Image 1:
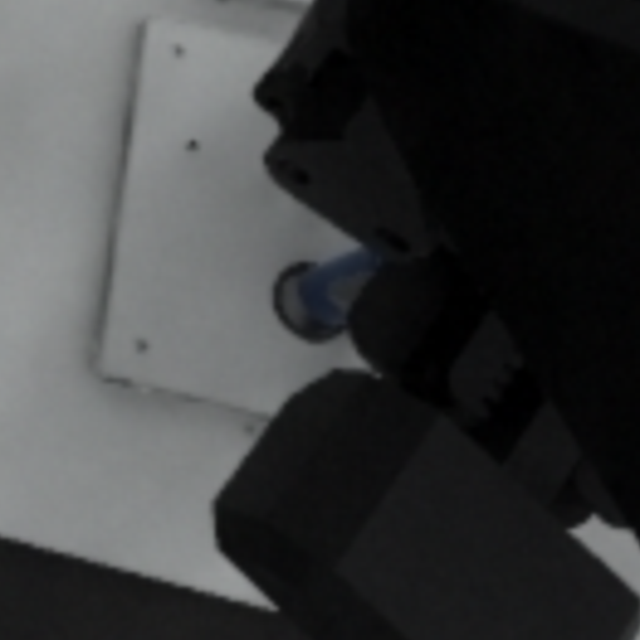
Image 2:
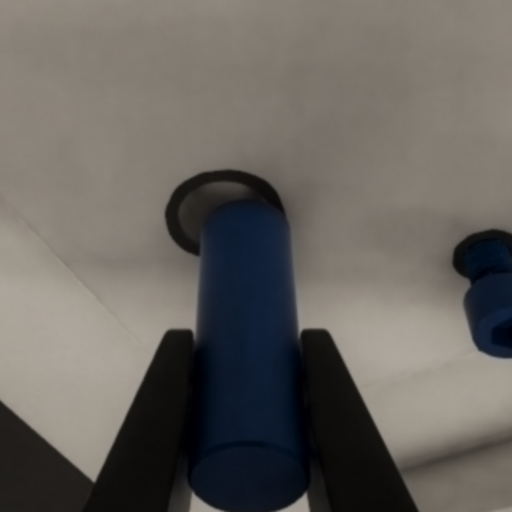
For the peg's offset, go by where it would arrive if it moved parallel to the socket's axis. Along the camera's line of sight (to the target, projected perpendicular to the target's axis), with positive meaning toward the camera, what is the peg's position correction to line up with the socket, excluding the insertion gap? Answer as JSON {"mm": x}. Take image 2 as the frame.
{"mm": 1.5}
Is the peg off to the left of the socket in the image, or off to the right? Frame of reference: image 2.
It's off to the right.
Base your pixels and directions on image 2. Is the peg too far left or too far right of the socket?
right
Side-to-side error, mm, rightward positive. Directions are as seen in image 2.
3.9 mm
